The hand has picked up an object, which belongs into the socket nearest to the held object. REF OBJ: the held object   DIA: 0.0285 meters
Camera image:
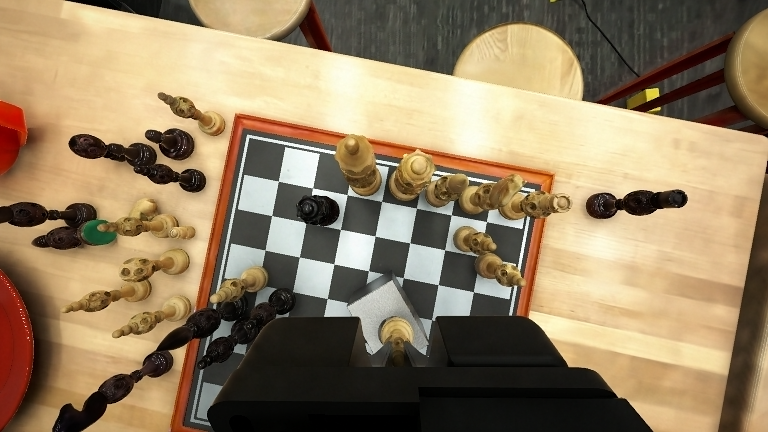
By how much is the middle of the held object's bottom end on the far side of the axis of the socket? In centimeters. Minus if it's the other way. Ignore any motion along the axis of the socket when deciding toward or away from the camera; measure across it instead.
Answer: -0.40
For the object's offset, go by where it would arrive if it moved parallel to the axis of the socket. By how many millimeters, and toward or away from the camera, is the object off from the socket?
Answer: 4.0 mm toward the camera.
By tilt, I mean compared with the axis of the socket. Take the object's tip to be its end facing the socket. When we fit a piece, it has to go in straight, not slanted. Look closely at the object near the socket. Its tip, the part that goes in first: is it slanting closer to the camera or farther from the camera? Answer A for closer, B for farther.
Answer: B
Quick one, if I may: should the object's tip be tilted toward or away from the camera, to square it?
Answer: Toward
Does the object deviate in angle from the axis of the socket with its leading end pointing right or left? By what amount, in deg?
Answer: right, 1°
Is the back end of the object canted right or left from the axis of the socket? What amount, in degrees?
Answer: left, 1°
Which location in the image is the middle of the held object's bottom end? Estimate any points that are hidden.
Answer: [396, 334]
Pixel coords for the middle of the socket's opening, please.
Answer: [394, 333]
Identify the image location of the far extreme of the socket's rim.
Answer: [395, 350]
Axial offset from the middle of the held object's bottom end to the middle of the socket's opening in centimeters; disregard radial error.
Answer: 1.19 cm
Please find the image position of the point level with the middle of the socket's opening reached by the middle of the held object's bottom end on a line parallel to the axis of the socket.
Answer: [396, 328]
